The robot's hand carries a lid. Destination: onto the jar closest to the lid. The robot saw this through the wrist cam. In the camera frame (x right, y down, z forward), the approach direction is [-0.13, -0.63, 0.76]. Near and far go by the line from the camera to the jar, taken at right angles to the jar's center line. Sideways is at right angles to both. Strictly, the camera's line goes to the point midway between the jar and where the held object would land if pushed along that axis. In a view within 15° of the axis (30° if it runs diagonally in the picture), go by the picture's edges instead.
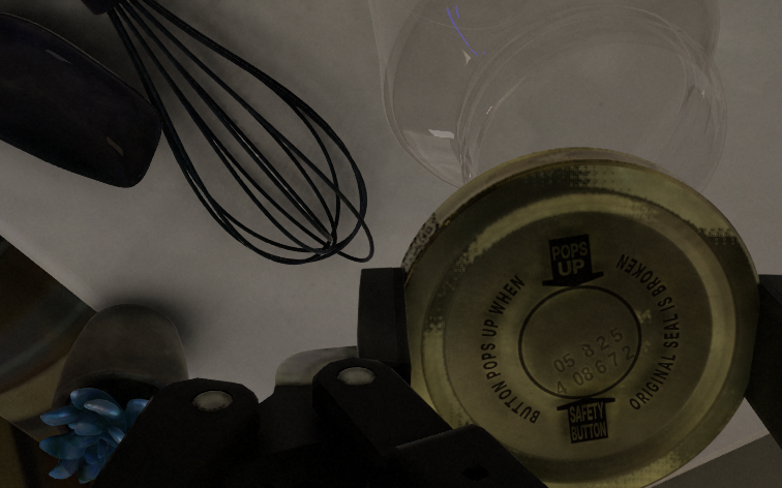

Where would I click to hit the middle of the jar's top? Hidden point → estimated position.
x=600, y=158

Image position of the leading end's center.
x=565, y=320

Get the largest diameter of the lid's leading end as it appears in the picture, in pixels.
357 px

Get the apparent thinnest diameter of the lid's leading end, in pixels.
322 px

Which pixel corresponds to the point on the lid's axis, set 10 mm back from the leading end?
x=578, y=342

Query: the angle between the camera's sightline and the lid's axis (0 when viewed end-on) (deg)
26 degrees

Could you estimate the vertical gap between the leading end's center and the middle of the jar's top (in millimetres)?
46.6 mm

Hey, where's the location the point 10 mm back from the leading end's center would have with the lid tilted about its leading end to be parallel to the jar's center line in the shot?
x=581, y=359

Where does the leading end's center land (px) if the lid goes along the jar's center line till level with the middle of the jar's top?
x=508, y=176

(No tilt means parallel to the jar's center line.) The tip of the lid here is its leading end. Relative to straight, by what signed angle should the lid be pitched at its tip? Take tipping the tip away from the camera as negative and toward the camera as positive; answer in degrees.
+22°

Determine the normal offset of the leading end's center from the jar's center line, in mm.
21.0 mm
